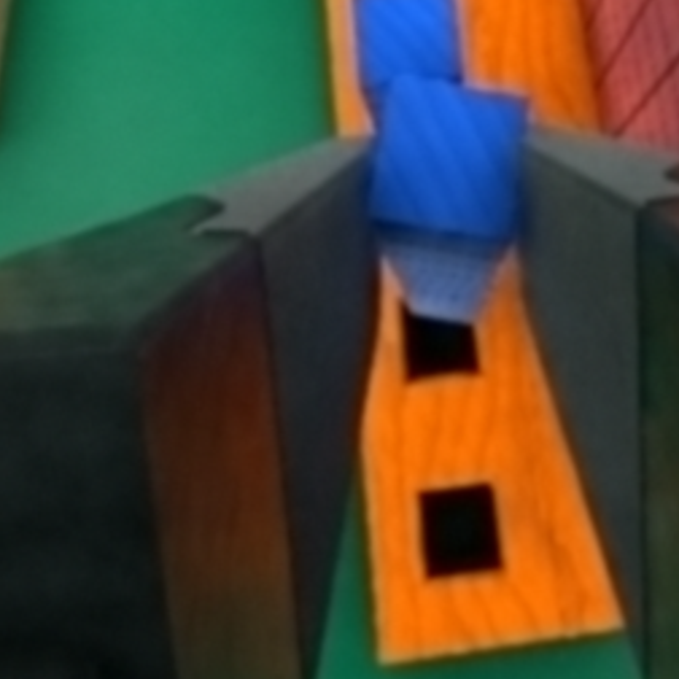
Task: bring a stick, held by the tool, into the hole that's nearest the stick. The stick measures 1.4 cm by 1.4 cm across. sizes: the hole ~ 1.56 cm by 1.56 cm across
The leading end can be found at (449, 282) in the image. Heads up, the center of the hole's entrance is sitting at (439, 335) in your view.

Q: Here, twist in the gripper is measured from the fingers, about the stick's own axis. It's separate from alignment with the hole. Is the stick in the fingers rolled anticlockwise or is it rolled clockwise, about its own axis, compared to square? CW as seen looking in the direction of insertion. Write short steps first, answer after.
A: Across its leading end, its midline runs from (416, 276) to (483, 288)
Square in the fingers, that would run from (415, 284) to (483, 279)
So it's rolled about 13° clockwise
So: Clockwise

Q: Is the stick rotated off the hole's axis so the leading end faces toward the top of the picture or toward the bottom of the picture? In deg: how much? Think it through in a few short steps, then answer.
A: Leading end at (449, 282)
50 mm back along its center line: (449, 256)
If it were straight, that would be at (450, 267)
The difference has a component of 11.0 px toward the top of the picture
At about 6.41 px/mm, that's 11.0 / 6.41 = 1.7 mm
Its tail end leans asin(1.7 / 50) = 2° that way, so its leading end points toward the bottom of the picture
So: 2° down

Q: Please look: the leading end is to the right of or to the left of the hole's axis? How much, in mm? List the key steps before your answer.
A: Leading end at (449, 282), hole at (439, 335)
Gap along the axis ≈ 12.5 mm
Pushed straight in, it lands at (449, 285)
Its miss has a component of 9.9 px to the right
Scale that way ≈ 4.67 px/mm
Offset = 9.9 / 4.67 = 2.1 mm
So: 2.1 mm right

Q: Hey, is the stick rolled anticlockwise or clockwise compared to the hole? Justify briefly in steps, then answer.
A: Across its leading end, its midline runs from (416, 276) to (483, 288)
Matched to the hole, that would run from (416, 286) to (483, 277)
So it's rolled about 16° clockwise
So: Clockwise

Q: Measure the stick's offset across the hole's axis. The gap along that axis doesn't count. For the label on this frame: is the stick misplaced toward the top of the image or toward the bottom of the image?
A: Top

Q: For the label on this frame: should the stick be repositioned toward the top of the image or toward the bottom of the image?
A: Bottom
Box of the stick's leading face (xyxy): [410, 241, 488, 324]
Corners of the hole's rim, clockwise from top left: (397, 299), (472, 289), (482, 372), (405, 383)
